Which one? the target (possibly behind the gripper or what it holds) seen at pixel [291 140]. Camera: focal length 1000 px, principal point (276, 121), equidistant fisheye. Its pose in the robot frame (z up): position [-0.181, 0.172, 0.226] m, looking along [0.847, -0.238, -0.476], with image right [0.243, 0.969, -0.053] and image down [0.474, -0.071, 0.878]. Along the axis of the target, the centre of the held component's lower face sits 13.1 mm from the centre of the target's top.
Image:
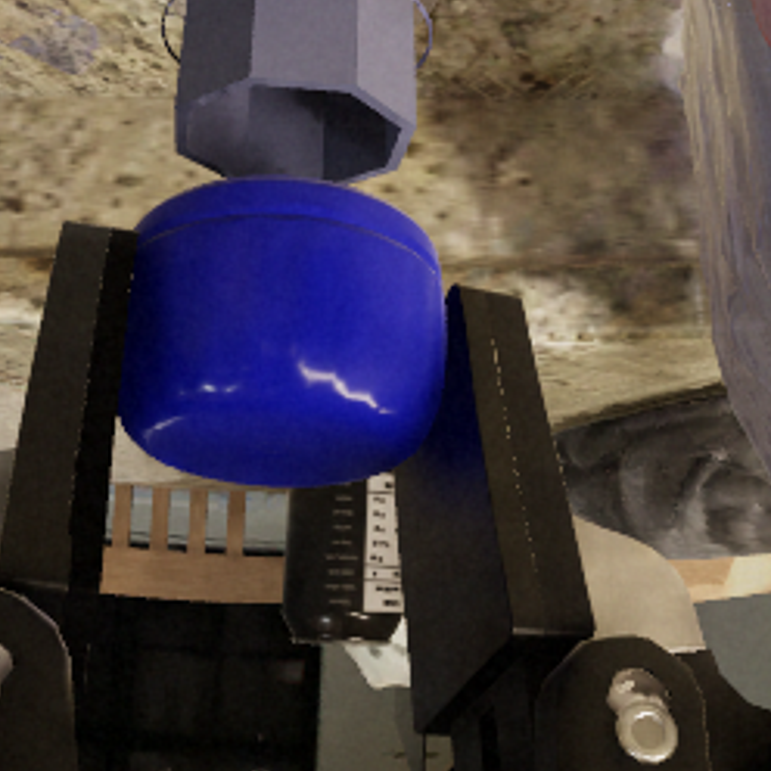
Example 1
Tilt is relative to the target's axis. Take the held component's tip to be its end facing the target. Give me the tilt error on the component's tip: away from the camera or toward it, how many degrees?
Away from the camera, 9°
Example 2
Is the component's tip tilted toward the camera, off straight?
No.
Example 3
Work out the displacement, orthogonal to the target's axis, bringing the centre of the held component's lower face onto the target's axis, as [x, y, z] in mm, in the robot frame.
[0.2, 0.3, 0.0]
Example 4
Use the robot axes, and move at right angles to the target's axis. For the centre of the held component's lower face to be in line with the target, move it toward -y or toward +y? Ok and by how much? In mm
0 mm
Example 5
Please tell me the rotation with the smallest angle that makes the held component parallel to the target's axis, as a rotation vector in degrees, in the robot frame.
[2, 8, 0]
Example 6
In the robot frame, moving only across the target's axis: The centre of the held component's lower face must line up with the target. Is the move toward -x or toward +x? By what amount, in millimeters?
0 mm
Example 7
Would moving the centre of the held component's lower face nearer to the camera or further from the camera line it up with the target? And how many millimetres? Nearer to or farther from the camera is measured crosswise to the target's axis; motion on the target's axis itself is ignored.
0 mm
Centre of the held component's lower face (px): (282, 256)
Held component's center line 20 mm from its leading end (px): (272, 446)
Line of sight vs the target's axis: 63°
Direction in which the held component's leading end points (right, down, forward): [0.05, -0.80, 0.60]
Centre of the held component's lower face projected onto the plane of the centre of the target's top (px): (288, 140)
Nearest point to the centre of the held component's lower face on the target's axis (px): (285, 257)
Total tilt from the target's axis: 9°
